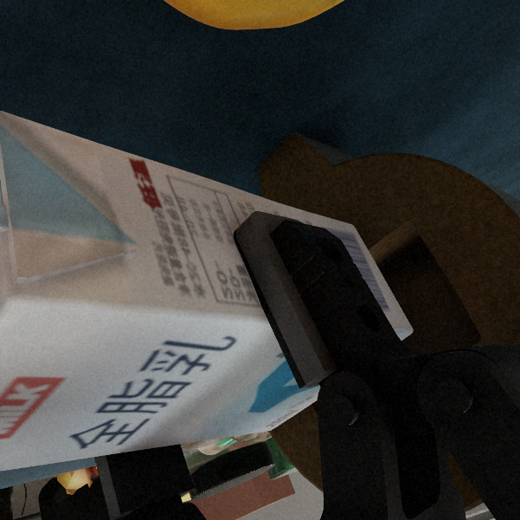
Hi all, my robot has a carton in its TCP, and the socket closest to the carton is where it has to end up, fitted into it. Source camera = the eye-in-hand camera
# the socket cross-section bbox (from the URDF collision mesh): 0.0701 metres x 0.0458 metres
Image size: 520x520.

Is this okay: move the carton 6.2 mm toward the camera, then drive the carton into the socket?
No. Swing the carton's tail end 4 deg down in the image, pivoting on its leading end. Twist it 3 deg clockwise, as seen from its tail end. Then make that move, and push it straight in.
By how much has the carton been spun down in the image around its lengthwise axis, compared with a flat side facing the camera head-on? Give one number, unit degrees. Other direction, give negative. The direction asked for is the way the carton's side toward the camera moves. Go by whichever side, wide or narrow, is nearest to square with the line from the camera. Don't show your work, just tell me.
-34
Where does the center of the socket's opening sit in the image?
[364, 329]
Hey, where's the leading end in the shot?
[311, 330]
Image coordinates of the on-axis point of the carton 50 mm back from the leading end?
[189, 323]
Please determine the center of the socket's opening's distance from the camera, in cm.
18.4 cm
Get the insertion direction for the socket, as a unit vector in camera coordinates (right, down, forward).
[0.66, 0.08, 0.74]
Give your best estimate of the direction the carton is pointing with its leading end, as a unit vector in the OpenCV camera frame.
[0.68, 0.15, 0.72]
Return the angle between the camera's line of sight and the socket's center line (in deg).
32 deg
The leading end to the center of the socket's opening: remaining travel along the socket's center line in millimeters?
22.0 mm
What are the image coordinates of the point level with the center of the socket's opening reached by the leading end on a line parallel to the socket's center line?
[349, 328]
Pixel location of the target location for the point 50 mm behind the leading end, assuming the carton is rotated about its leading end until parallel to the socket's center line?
[190, 338]
